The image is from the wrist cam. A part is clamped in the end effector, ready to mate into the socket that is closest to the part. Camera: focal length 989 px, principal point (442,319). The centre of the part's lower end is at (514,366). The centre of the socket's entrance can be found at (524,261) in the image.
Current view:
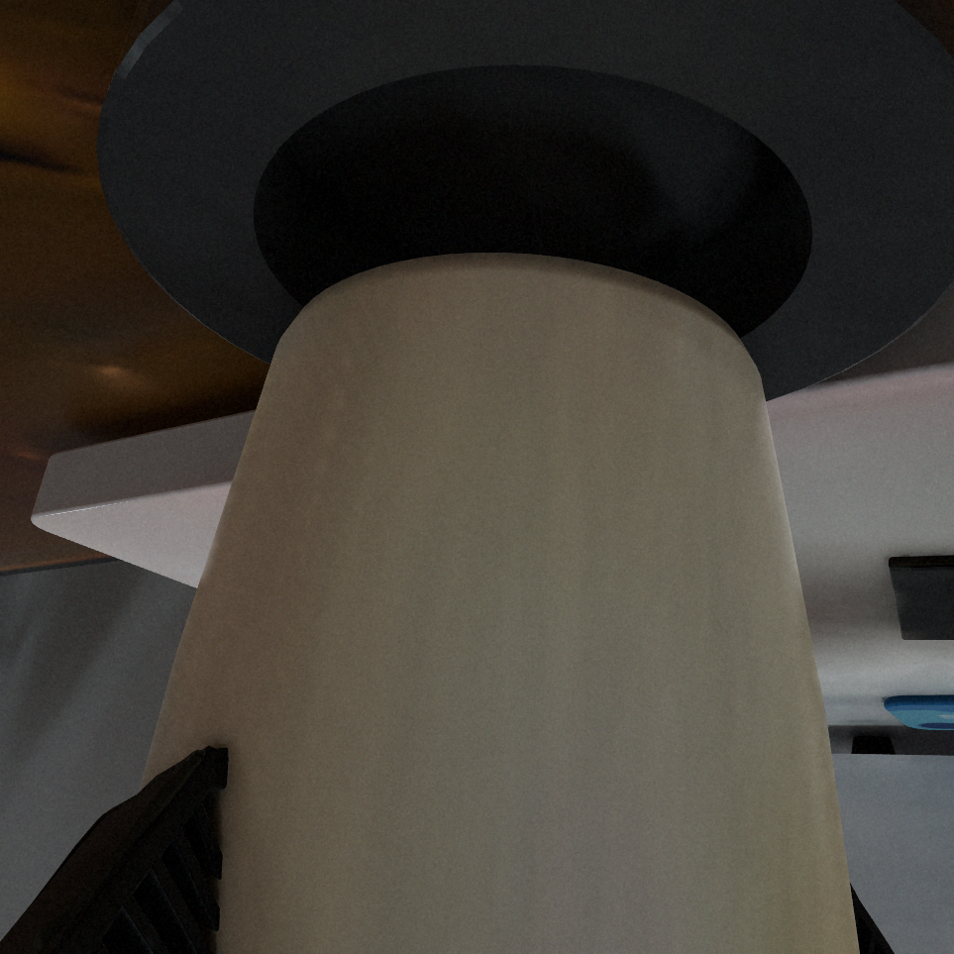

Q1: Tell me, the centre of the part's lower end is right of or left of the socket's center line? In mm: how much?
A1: 0.4 mm left

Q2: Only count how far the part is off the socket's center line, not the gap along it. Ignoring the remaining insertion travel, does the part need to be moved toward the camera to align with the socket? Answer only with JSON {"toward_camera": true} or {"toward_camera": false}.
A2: {"toward_camera": true}

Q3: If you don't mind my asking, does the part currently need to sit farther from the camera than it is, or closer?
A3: closer

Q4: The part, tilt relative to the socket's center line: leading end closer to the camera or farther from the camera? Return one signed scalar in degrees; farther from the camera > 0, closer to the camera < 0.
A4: -1
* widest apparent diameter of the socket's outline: 559 px
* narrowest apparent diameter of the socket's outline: 316 px
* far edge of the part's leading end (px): (509,449)
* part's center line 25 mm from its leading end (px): (503,535)
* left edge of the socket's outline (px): (258,245)
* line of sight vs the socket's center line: 56 degrees
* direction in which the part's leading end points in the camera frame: [0.09, -0.87, 0.48]
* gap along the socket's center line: 8.5 mm
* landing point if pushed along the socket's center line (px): (517,315)
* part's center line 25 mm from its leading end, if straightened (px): (503,533)
